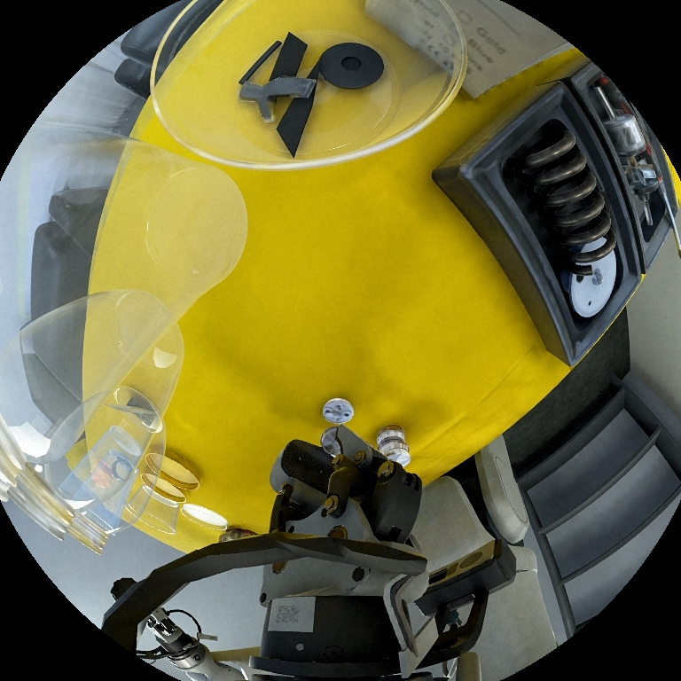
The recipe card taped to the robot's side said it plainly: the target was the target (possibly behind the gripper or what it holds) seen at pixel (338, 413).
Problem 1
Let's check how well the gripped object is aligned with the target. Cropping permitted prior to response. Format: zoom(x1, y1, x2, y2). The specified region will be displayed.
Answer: zoom(290, 380, 390, 480)
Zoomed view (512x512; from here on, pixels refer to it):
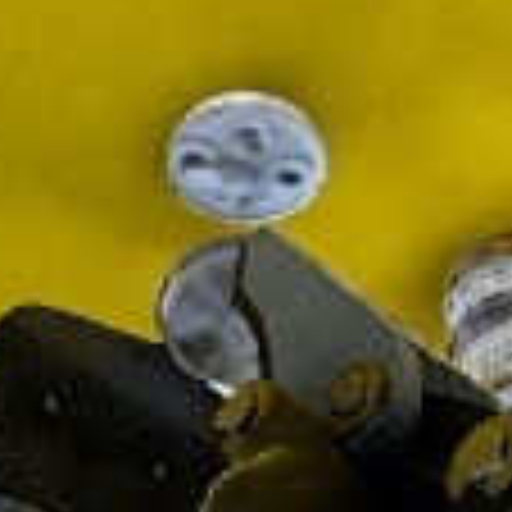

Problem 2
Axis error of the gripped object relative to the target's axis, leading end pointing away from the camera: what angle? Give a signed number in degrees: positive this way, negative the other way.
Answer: 10

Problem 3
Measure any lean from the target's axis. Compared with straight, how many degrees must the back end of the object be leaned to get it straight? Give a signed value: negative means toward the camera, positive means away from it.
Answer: +10°

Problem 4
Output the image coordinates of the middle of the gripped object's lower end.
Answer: (245, 302)

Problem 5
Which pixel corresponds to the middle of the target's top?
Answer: (246, 171)

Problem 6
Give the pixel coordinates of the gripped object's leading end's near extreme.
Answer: (245, 231)

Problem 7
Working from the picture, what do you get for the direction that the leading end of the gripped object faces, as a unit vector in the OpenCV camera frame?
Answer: [-0.02, -0.31, 0.95]

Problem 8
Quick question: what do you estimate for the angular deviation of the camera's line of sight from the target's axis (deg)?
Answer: 45°

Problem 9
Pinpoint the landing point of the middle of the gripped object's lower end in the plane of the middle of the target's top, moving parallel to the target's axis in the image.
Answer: (246, 164)

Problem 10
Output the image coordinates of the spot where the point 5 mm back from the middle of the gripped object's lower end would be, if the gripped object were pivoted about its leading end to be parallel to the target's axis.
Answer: (244, 328)

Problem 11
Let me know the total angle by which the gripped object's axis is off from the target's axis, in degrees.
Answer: 10°
